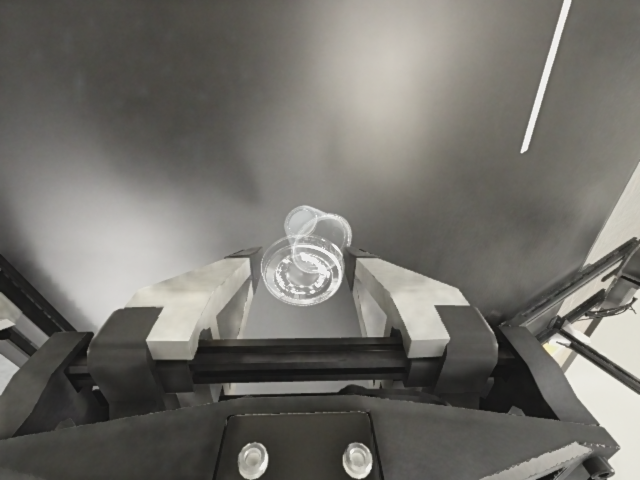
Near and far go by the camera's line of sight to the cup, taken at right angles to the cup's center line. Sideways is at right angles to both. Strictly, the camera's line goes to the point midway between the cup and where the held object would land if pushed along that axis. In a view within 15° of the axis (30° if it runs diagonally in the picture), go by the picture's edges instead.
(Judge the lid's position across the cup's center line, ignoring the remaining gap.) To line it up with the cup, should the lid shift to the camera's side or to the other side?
the other side
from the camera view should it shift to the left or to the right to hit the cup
to the right
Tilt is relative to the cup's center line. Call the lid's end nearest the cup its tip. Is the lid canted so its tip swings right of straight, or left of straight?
Right
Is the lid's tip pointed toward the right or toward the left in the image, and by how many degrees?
Toward the right, 21°
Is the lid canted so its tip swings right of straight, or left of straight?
Right
